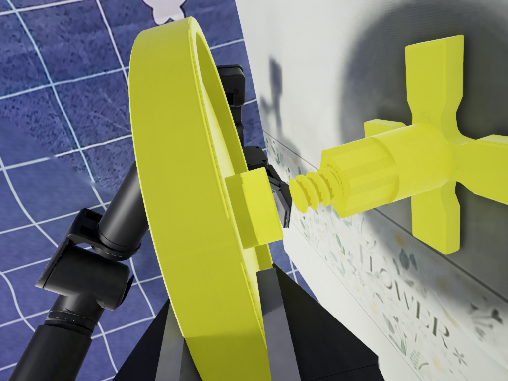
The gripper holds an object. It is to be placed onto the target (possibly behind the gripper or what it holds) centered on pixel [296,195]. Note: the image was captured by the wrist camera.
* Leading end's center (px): (274, 202)
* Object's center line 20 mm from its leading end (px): (239, 211)
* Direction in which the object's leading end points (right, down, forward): [0.96, -0.26, -0.04]
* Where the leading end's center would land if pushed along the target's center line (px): (296, 195)
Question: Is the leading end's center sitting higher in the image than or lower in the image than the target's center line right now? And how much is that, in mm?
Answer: 0.1 mm higher
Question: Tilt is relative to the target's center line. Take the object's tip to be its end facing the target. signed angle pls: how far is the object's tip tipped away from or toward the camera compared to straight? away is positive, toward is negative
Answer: -12°
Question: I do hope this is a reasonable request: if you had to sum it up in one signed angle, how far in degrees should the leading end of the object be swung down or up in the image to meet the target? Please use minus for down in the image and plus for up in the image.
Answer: +2°
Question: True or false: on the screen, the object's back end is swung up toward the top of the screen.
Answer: True
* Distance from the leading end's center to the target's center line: 0.2 mm
